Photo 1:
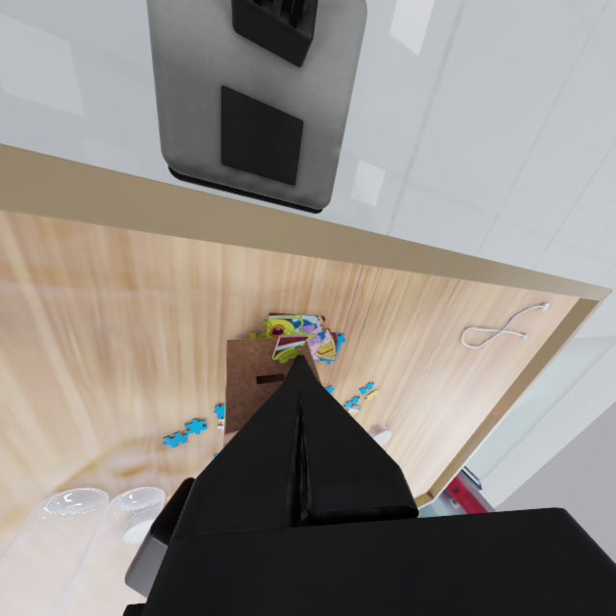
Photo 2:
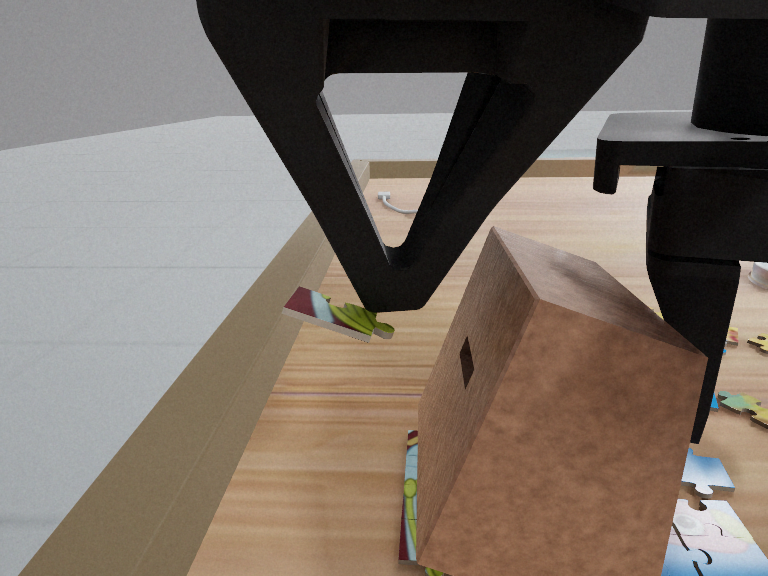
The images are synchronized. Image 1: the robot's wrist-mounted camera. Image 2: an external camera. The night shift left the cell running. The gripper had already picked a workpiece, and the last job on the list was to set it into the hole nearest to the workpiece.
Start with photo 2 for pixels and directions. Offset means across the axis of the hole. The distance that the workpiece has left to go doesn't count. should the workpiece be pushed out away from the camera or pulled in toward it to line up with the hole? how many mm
pulled in toward the camera, 4.7 mm
